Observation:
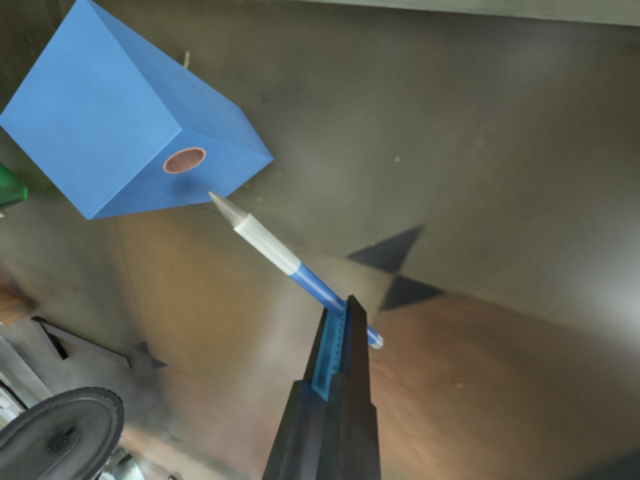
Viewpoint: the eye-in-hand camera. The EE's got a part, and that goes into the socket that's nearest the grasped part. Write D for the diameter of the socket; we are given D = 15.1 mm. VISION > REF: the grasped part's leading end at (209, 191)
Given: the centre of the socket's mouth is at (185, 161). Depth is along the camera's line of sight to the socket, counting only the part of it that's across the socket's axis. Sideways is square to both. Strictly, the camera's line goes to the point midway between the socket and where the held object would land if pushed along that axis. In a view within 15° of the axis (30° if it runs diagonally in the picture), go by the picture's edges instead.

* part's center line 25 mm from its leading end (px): (255, 232)
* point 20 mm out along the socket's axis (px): (217, 202)
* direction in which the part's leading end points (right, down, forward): [-0.61, -0.66, -0.45]
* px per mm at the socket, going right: 2.6
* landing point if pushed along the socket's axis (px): (184, 159)

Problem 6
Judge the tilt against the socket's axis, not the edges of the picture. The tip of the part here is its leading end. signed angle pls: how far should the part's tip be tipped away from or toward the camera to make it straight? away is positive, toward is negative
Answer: +14°

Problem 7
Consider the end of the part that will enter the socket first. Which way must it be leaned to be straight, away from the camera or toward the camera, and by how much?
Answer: Away from the camera, 14°

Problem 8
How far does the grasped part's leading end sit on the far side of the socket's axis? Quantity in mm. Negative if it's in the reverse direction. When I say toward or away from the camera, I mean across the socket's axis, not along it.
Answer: -2.0

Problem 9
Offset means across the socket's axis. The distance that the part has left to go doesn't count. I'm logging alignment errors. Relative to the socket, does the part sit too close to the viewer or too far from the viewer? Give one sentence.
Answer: It sits too close to the viewer.

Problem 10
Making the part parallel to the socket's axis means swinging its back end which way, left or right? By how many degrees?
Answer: 12° left

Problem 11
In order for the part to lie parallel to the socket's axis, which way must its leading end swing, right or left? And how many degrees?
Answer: 12° right
